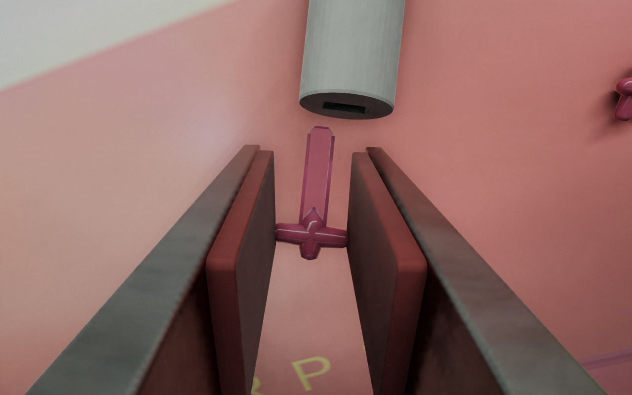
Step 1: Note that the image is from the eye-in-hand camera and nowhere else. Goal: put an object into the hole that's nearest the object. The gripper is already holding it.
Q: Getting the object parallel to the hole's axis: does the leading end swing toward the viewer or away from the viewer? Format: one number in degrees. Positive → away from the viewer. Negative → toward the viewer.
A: -2
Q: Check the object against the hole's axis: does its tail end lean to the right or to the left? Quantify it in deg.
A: right, 1 degree
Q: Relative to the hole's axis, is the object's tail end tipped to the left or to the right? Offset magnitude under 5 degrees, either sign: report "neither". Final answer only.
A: neither
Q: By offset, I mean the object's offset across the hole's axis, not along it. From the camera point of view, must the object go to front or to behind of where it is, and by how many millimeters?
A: To front, 7 mm
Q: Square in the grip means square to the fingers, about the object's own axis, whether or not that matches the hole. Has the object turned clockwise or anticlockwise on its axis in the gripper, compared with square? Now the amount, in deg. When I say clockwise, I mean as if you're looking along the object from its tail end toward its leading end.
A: clockwise, 1 degree
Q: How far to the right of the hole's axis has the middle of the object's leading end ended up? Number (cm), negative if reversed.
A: -0.5
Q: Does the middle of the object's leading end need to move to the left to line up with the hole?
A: no
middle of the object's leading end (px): x=321, y=127
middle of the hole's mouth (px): x=345, y=107
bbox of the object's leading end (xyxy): [310, 125, 334, 129]
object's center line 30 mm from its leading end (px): x=309, y=254
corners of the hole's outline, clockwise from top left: x=324, y=101, x=370, y=107, x=364, y=113, x=322, y=108
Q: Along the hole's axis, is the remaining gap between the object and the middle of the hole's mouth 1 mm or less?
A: no
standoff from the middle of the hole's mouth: 0.3 cm
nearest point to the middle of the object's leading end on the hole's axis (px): x=343, y=122
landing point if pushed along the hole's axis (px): x=323, y=114
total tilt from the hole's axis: 2 degrees
